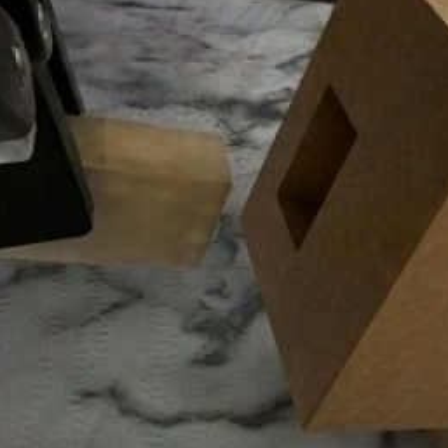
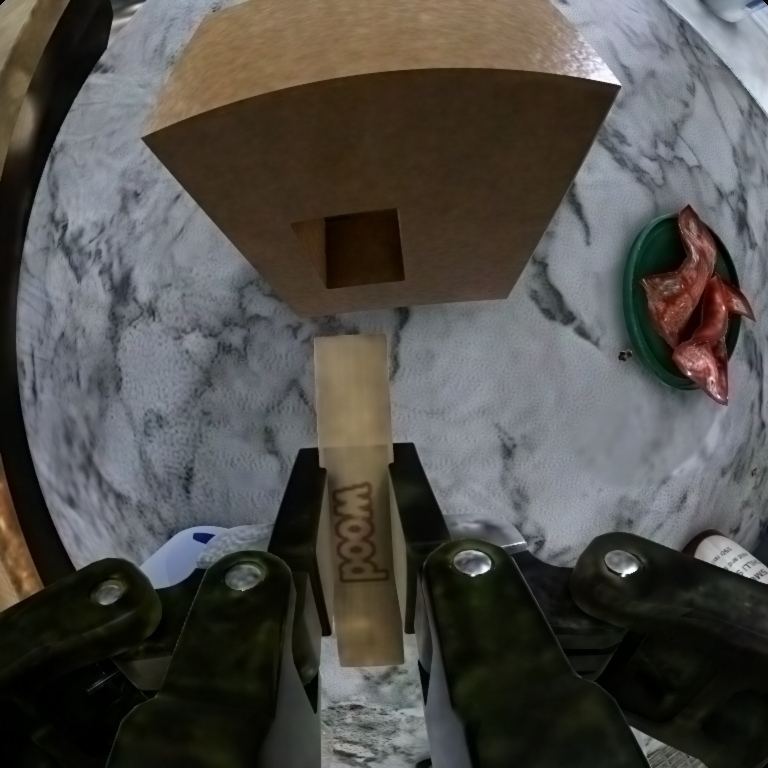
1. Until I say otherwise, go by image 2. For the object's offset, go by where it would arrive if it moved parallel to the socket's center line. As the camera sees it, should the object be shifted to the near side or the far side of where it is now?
the near side
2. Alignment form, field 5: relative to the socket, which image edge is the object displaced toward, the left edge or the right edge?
Left edge
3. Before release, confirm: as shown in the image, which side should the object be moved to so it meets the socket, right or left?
Right
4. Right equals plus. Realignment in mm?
1.8 mm
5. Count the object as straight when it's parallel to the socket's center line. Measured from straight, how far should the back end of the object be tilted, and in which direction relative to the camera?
5°, toward the camera
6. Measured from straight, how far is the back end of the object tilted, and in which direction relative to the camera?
5°, away from the camera
